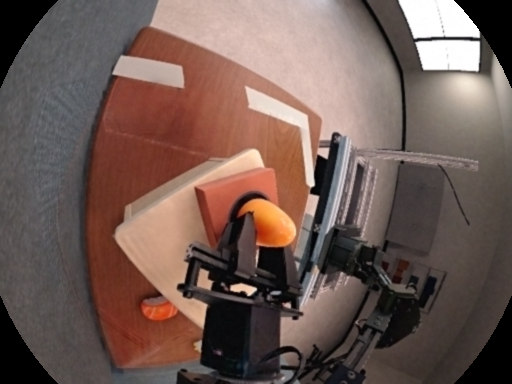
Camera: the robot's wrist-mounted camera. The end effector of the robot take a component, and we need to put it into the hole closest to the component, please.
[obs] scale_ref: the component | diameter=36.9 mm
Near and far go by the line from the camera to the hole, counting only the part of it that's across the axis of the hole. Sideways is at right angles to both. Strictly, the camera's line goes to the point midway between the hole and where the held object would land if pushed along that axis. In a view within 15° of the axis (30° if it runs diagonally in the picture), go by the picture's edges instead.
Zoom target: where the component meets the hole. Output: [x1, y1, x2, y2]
[200, 140, 340, 280]
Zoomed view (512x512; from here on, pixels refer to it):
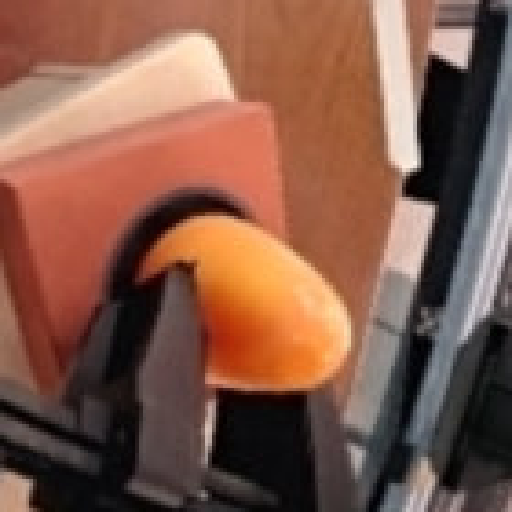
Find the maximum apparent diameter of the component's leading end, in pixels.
159 px
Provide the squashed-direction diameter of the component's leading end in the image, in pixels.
135 px
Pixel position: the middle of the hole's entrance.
(190, 285)
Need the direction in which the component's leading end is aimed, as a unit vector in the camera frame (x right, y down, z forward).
[-0.49, -0.09, 0.87]
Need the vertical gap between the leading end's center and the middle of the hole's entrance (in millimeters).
2.2 mm
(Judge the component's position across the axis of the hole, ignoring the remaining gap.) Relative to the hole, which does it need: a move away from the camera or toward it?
toward
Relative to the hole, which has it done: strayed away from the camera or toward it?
away
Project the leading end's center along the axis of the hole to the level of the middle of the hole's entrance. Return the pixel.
(199, 291)
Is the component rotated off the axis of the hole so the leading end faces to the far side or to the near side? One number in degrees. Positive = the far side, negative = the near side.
+9
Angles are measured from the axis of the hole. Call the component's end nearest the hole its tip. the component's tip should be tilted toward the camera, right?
yes
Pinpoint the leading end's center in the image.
(205, 294)
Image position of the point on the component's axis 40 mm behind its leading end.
(314, 342)
